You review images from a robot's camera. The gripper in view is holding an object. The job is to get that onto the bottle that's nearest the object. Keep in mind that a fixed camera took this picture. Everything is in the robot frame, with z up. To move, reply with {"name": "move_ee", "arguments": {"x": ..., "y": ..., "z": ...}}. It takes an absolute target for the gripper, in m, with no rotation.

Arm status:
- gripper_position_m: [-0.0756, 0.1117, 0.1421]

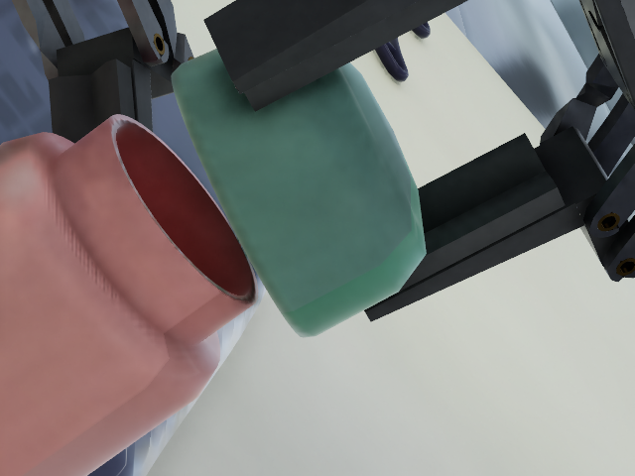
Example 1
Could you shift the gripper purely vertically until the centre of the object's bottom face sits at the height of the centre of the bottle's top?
{"name": "move_ee", "arguments": {"x": -0.0756, "y": 0.1117, "z": 0.1324}}
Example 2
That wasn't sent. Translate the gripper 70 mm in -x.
{"name": "move_ee", "arguments": {"x": -0.1456, "y": 0.1117, "z": 0.1421}}
